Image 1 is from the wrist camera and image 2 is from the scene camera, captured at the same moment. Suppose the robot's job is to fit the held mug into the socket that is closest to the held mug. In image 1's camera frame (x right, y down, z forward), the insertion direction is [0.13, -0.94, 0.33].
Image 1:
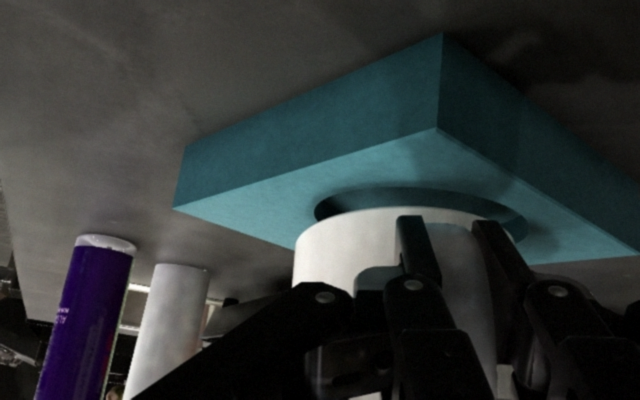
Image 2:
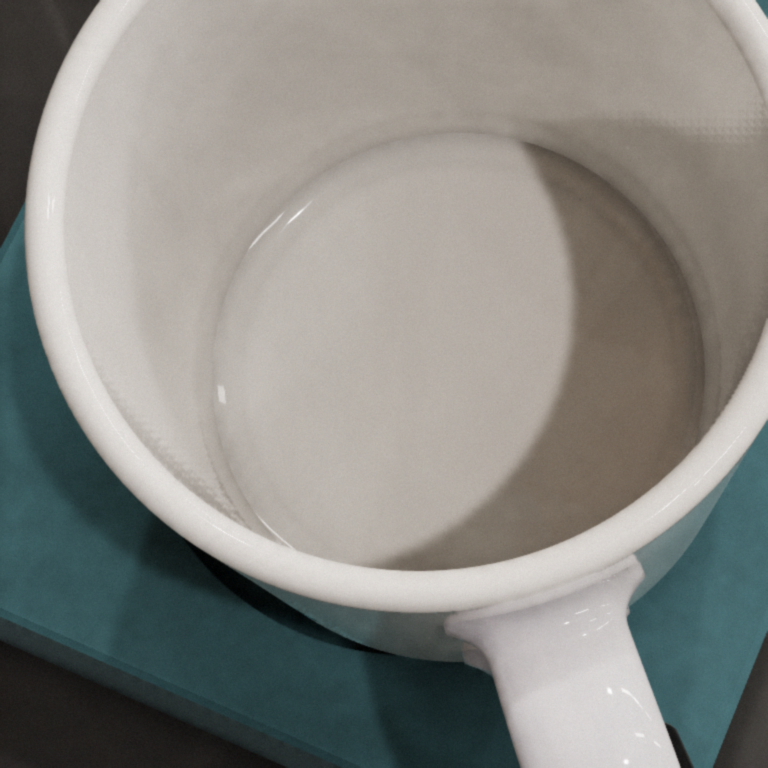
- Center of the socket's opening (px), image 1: (418, 225)
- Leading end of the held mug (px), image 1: (402, 250)
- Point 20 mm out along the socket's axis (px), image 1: (414, 273)
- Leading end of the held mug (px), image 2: (459, 383)
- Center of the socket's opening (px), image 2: (410, 386)
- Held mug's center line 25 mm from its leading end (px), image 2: (452, 352)
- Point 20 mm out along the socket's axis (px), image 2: (407, 345)
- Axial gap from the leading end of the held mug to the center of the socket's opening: 13 mm
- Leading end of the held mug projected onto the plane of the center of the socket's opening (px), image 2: (460, 408)
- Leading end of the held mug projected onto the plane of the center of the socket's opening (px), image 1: (405, 219)
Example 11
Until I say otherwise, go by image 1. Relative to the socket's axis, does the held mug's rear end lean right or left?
Right
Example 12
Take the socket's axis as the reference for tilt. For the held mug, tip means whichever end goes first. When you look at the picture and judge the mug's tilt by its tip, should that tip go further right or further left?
The tip should go further right.
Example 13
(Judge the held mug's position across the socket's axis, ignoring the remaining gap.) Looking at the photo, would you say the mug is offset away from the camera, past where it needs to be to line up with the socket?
No
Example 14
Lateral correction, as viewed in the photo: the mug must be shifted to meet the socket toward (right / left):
Right
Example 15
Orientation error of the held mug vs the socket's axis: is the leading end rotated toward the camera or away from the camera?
Away
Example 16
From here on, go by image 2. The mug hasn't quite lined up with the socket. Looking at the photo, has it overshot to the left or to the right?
It has overshot to the right.
